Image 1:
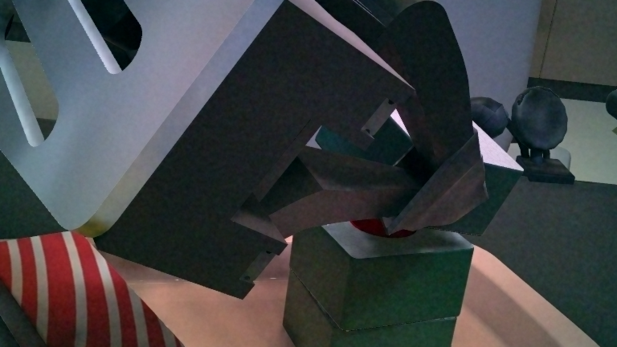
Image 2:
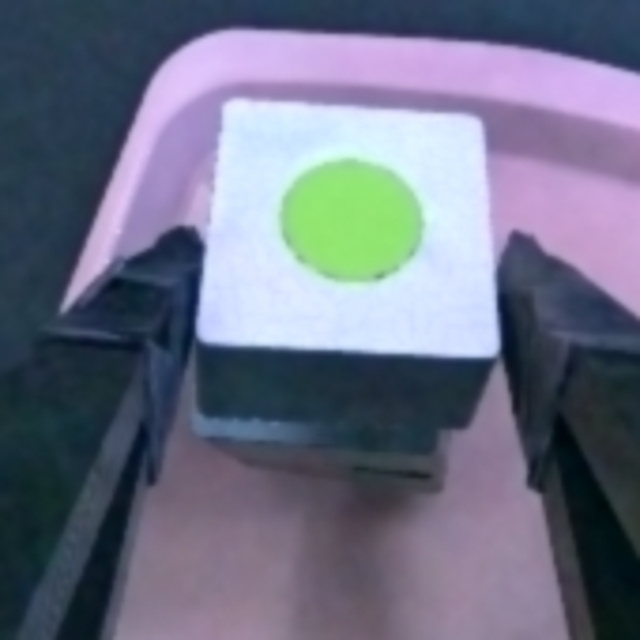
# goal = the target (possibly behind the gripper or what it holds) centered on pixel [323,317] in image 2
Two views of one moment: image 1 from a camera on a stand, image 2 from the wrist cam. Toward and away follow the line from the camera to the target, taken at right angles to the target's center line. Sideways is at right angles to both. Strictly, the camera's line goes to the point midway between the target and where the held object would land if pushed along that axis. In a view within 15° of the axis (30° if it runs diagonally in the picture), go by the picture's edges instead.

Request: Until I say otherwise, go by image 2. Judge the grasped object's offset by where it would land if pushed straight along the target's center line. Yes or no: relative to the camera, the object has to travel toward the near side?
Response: No
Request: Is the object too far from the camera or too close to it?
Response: Too close to the camera, by 3 mm.
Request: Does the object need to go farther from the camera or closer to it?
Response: Farther from the camera, by 3 mm.
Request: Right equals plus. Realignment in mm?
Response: -3 mm
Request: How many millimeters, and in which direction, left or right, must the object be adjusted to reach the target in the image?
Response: 3 mm, left
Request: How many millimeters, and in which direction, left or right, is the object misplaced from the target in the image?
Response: 3 mm, right
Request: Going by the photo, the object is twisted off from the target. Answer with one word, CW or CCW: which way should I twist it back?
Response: CW
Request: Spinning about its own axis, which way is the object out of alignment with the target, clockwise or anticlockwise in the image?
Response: It's out anticlockwise.
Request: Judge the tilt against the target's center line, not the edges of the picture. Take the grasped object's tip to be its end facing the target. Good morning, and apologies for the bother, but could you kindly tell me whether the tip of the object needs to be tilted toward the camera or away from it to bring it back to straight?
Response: Away
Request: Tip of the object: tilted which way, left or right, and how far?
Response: 18° to the left
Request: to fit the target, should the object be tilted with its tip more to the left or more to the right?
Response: right
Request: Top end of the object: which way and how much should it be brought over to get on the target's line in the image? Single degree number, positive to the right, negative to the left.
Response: -18°
